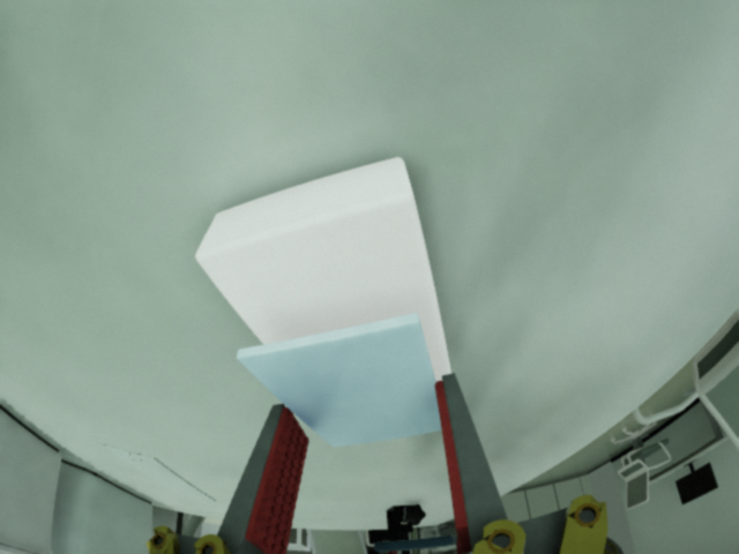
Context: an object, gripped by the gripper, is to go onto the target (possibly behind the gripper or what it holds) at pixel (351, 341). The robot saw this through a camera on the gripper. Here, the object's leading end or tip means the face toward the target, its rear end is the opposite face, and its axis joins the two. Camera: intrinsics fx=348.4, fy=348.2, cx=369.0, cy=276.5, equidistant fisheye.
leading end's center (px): (362, 396)
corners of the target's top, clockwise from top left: (190, 257), (413, 192), (454, 388), (321, 410)
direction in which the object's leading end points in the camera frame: [-0.06, -0.69, 0.73]
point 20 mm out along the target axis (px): (351, 390)
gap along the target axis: 14.3 mm
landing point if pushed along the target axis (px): (361, 364)
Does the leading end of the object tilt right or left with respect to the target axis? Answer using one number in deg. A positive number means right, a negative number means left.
-1
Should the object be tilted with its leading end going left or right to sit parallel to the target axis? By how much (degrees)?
right, 1 deg
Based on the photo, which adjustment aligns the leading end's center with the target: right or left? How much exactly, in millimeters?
left, 3.8 mm
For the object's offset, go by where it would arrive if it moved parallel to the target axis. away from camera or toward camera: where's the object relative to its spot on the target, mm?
away from camera, 16.2 mm
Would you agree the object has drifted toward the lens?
No
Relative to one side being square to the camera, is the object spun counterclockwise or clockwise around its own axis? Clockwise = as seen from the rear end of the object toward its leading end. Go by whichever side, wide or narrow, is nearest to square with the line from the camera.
counterclockwise
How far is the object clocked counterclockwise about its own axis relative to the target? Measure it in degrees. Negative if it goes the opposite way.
0
